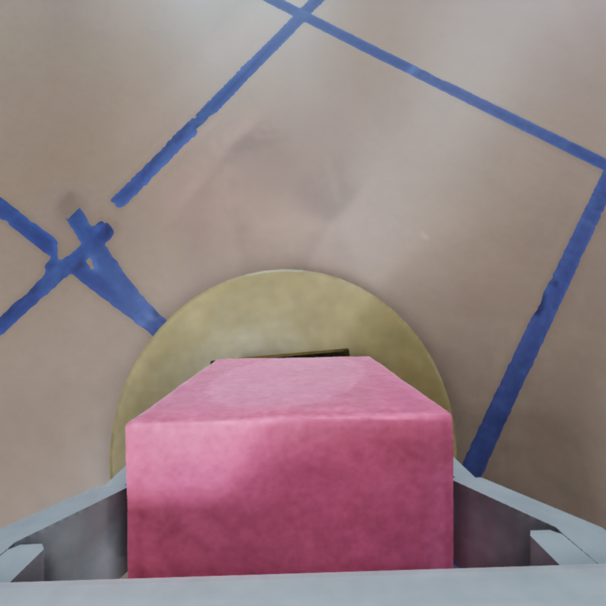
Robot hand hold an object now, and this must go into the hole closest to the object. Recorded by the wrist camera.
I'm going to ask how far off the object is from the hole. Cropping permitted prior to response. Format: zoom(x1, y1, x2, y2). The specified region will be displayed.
zoom(180, 296, 490, 606)
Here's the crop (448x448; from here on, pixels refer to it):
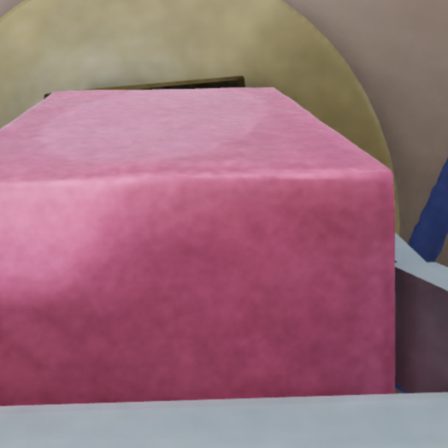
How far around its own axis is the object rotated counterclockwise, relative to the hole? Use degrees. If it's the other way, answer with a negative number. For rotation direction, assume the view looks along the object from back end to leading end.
-4
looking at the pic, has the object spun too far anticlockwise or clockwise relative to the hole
clockwise
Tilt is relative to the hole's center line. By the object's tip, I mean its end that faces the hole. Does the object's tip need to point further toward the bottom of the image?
Yes
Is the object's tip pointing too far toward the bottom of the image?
No
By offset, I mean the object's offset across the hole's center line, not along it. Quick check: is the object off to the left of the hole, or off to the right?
It's off to the right.
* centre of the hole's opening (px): [150, 193]
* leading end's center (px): [164, 200]
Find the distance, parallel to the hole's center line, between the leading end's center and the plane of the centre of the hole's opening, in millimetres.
Unclear from nearly end-on: probably 1 to 15 mm. A look from the side would help.
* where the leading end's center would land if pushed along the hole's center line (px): [165, 193]
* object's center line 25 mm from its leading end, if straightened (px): [162, 223]
